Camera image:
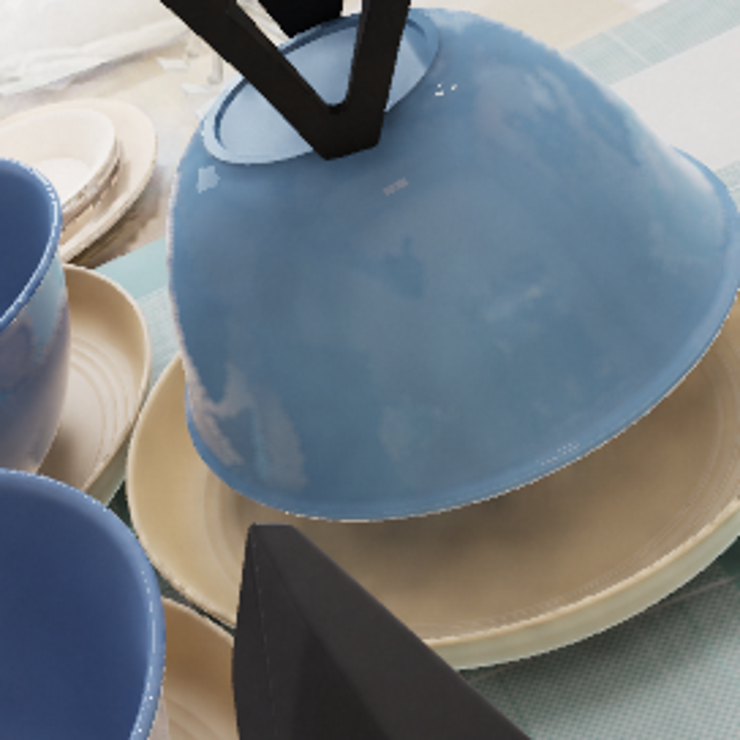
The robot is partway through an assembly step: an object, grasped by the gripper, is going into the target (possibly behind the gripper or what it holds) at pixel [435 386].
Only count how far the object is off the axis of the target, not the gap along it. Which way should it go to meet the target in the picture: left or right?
Left
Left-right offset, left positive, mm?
-10.3 mm
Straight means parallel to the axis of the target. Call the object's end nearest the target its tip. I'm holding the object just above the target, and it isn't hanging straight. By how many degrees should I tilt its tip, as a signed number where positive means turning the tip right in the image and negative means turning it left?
-5°
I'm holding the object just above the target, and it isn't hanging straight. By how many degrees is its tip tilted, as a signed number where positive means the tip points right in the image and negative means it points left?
5°
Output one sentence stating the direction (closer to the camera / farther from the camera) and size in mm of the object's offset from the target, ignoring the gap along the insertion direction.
The object is 17.5 mm farther from the camera.
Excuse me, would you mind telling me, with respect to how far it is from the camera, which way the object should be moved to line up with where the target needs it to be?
Nearer the camera
